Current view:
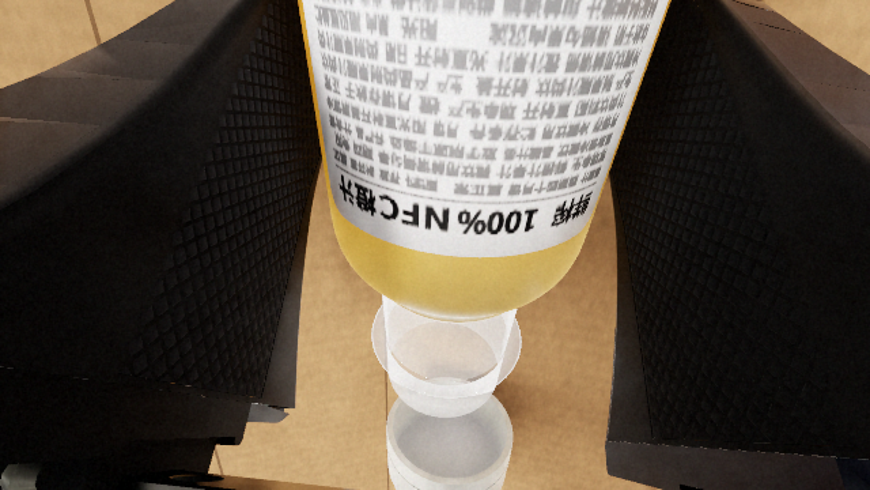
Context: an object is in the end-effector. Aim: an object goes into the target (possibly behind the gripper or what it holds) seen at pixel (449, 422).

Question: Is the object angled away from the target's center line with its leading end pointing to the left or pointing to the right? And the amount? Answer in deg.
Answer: Left, 1°

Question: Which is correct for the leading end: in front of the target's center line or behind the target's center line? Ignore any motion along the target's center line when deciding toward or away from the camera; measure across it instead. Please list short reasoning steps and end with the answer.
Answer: Leading end at (443, 363), target at (449, 422)
Gap along the axis ≈ 17.9 mm
Pushed straight in, it lands at (440, 406)
Its miss has a component of 14.9 px away from the viewer
Scale that way ≈ 2.54 px/mm
Offset = 14.9 / 2.54 = 5.9 mm
Answer: Behind

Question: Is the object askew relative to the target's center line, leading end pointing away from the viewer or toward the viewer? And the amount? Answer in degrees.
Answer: Away, 14°

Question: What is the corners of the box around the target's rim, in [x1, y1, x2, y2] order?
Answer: [393, 380, 506, 478]

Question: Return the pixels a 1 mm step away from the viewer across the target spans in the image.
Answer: 2.7

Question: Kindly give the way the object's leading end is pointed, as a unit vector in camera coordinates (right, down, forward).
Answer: [-0.04, 0.80, 0.60]
